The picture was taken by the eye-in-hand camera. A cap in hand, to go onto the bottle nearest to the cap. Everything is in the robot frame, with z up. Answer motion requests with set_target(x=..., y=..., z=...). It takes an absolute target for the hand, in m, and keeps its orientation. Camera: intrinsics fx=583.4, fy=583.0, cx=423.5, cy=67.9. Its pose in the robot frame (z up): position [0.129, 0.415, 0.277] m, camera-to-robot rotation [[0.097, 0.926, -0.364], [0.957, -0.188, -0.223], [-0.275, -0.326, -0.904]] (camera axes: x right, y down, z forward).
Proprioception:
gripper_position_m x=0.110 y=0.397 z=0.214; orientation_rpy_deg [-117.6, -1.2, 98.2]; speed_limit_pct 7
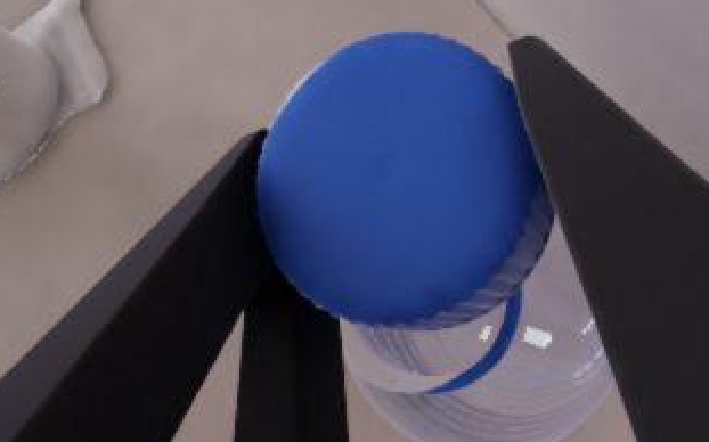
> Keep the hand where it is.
set_target(x=0.110, y=0.397, z=0.214)

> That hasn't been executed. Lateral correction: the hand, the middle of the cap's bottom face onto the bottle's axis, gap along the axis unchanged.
set_target(x=0.120, y=0.387, z=0.214)
